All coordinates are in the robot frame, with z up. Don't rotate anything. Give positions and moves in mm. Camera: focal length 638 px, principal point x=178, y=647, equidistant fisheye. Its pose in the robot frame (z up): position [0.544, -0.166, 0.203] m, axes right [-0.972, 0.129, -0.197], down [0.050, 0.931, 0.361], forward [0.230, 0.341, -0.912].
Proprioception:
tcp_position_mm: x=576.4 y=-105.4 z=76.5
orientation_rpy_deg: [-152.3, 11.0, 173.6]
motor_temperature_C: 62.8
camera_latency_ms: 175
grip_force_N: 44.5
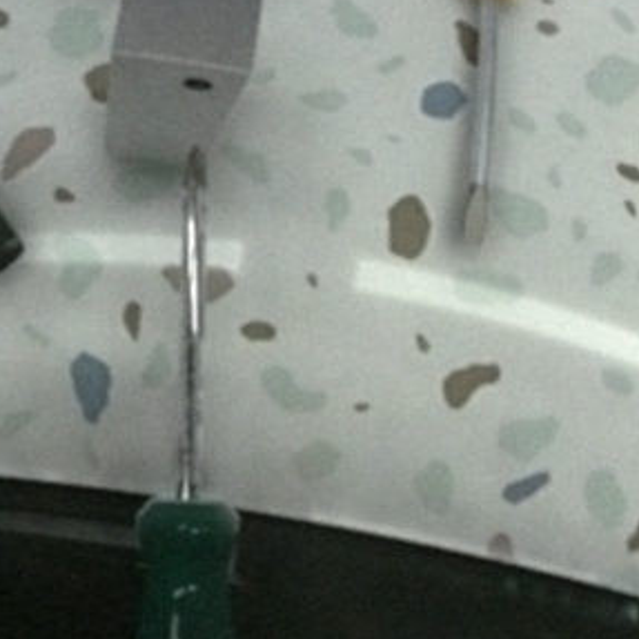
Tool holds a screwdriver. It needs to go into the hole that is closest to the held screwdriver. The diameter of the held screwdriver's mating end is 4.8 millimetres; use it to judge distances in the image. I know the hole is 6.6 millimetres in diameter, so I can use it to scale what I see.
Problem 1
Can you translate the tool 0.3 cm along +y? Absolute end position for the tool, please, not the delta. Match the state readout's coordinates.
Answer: x=576.4 y=-102.4 z=76.5
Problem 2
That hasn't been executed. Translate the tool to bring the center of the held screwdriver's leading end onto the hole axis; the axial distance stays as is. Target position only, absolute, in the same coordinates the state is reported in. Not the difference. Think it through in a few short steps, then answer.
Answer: Now at x=576.4 y=-105.4 z=76.5
Move by x=2.2 y=-0.6 z=-3.6
x: 576.4 + 2.2 = 578.6
y: -105.4 - 0.6 = -106.0
z: 76.5 - 3.6 = 72.9
Answer: x=578.6 y=-106.0 z=72.9
